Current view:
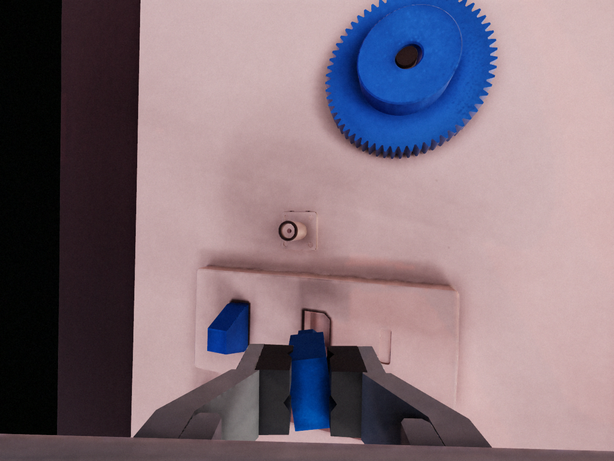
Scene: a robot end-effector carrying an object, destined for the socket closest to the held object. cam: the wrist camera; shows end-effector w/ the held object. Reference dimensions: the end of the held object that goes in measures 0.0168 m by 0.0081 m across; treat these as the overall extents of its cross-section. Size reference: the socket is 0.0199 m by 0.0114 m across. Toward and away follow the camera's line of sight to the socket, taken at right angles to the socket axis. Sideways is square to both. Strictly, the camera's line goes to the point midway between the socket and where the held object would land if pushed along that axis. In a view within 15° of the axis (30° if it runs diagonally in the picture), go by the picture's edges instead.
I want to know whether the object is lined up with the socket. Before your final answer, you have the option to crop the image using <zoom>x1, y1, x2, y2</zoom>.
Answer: <zoom>210, 300, 350, 440</zoom>
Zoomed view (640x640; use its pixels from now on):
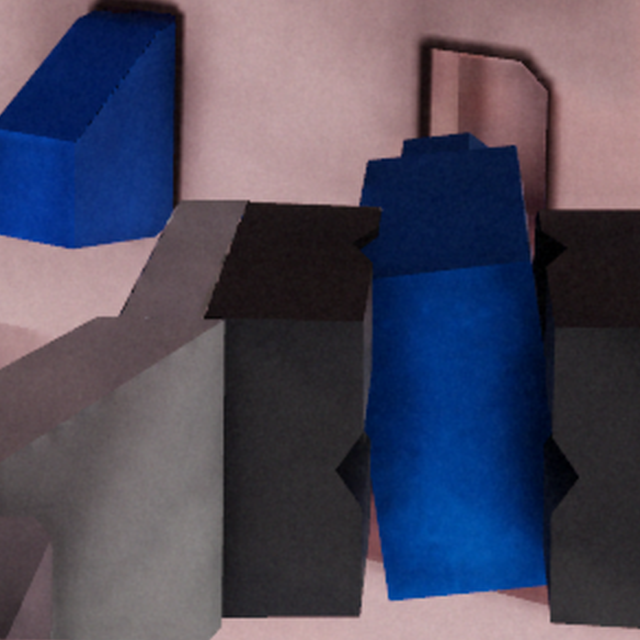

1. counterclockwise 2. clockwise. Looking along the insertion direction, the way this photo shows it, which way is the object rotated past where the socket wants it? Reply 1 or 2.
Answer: 1

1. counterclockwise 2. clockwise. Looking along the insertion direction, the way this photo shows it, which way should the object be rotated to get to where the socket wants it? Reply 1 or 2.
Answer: 2

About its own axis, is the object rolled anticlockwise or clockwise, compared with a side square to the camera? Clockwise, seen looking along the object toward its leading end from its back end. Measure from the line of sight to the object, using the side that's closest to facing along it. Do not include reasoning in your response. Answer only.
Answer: anticlockwise

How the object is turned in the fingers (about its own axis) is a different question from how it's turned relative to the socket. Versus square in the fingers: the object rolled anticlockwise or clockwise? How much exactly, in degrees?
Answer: anticlockwise, 8.1 degrees

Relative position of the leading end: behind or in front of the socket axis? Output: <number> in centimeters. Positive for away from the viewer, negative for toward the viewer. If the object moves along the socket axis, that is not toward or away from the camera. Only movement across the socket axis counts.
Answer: +0.15

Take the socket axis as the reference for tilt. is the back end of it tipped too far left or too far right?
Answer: right

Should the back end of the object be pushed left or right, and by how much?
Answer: Left, 13.6°
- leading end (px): (460, 229)
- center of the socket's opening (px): (485, 162)
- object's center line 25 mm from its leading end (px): (458, 429)
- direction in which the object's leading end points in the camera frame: [0.02, -0.03, 1.00]
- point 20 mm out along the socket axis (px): (423, 269)
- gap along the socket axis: 0.95 cm
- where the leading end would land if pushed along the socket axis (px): (486, 181)
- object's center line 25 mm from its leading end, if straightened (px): (361, 409)
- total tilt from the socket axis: 14.8 degrees
